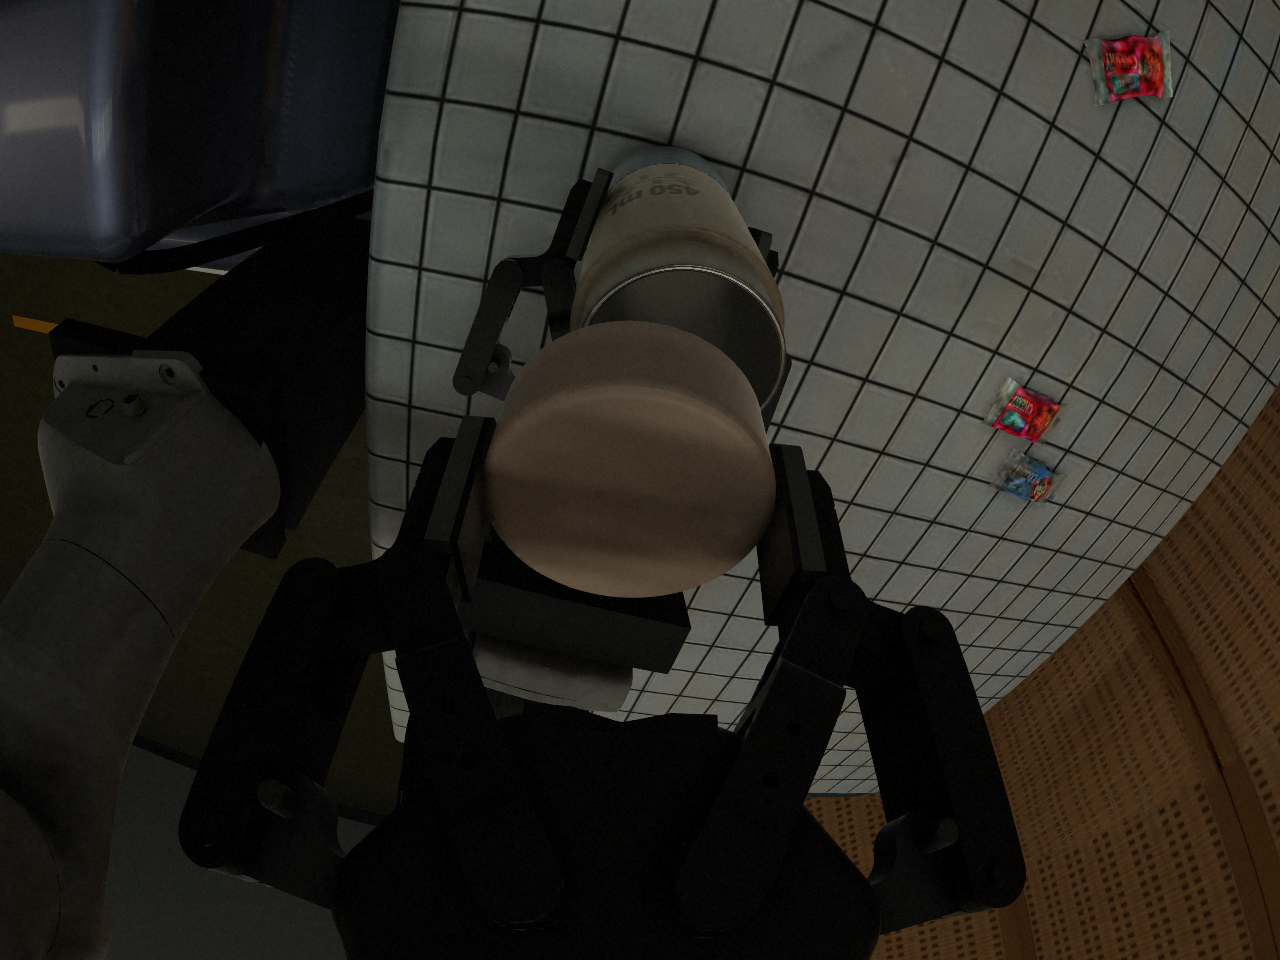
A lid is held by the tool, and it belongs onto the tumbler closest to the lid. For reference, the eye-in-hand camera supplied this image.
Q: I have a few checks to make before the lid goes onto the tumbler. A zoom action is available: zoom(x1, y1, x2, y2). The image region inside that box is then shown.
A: zoom(360, 80, 930, 650)
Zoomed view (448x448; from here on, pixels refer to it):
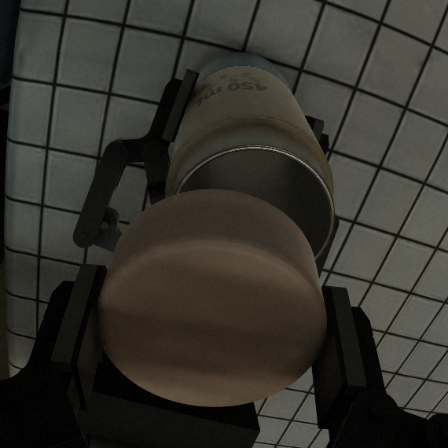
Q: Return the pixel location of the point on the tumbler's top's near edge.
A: [252, 144]
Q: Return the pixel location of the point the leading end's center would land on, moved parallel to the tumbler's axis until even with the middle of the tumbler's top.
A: [214, 243]
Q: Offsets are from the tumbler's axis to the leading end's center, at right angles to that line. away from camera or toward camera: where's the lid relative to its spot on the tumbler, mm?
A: away from camera, 7.7 mm
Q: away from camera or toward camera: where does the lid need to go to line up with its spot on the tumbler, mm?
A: toward camera, 7.7 mm
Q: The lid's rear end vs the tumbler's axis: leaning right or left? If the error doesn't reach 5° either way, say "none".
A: none
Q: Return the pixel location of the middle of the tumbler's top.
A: [252, 223]
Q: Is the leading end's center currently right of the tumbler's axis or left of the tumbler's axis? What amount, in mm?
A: Left, 13.3 mm
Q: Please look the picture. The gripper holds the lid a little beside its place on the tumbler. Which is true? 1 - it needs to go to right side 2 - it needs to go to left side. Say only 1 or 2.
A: 1
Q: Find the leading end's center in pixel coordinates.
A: [213, 280]
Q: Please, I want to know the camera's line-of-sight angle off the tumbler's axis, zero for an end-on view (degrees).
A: 30°
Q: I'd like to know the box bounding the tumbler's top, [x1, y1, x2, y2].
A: [168, 144, 335, 289]
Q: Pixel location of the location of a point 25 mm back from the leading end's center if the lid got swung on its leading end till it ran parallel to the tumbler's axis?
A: [211, 335]
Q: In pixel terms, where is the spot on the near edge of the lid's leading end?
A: [207, 188]
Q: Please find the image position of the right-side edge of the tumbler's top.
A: [336, 222]
